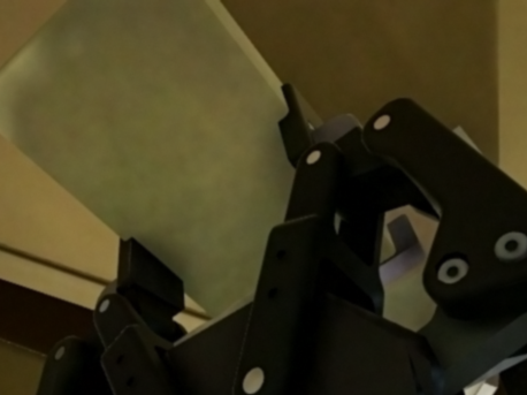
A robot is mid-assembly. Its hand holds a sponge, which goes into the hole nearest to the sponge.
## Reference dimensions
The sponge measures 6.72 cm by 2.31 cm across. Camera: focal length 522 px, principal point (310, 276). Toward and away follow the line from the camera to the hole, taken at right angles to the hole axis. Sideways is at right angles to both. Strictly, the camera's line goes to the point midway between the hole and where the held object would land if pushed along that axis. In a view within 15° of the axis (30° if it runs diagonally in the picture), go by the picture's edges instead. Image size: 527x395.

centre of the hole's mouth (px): (333, 286)
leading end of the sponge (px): (315, 284)
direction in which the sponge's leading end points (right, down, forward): [0.59, 0.63, 0.51]
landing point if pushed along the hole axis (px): (323, 292)
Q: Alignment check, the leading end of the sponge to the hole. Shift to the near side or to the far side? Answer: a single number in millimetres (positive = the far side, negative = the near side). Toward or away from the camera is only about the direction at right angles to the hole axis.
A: -1.7
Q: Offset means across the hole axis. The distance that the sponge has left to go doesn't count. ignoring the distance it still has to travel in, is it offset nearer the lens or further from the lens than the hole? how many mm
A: further from the lens, 1.7 mm
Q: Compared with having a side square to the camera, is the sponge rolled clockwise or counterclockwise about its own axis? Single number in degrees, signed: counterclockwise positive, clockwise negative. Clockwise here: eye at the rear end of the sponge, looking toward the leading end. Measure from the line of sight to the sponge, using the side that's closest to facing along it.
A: -21
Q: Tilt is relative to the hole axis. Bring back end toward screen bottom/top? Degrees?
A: Toward screen bottom, 3°
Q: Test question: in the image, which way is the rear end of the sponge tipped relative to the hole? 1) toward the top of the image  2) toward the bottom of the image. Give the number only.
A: 1
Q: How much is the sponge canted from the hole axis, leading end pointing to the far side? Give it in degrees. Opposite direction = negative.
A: -5
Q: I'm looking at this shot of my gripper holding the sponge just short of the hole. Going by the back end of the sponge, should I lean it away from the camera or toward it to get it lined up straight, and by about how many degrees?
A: Toward the camera, 5°
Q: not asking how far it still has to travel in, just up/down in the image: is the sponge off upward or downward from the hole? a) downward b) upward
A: a
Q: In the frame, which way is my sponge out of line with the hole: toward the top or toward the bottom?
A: bottom
